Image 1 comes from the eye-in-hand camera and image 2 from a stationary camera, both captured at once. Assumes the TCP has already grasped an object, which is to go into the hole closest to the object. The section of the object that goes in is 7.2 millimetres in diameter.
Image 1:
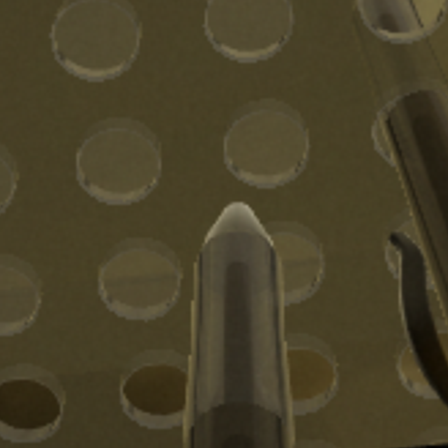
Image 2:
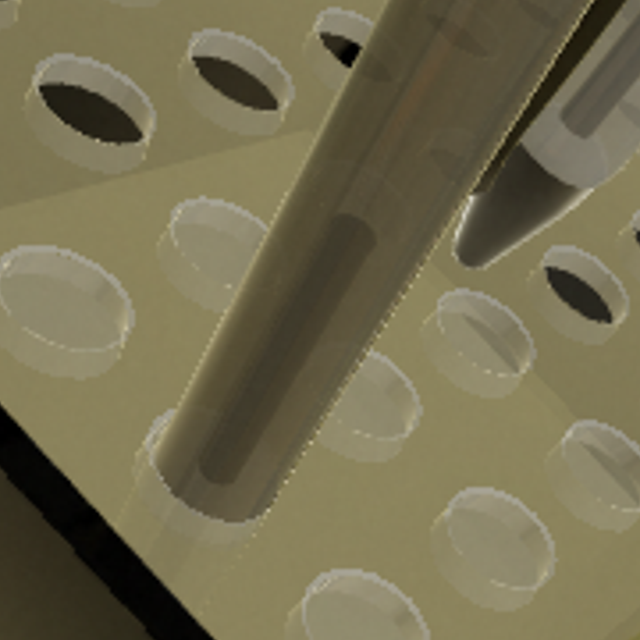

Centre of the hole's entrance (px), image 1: (266, 149)
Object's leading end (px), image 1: (237, 212)
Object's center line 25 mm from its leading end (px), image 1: (238, 304)
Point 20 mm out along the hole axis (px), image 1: (269, 224)
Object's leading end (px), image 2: (465, 259)
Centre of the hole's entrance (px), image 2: (365, 390)
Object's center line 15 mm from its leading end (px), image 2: (560, 142)
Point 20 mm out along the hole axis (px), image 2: (462, 236)
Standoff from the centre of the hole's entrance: 16 mm
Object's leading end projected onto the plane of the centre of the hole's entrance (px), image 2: (389, 377)
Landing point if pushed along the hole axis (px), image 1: (237, 153)
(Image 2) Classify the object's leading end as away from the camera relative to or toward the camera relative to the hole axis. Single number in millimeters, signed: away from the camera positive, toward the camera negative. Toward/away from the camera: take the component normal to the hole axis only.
4
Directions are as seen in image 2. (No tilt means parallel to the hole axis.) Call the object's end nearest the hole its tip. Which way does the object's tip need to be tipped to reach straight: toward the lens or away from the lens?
Toward the lens, by 2.3°.
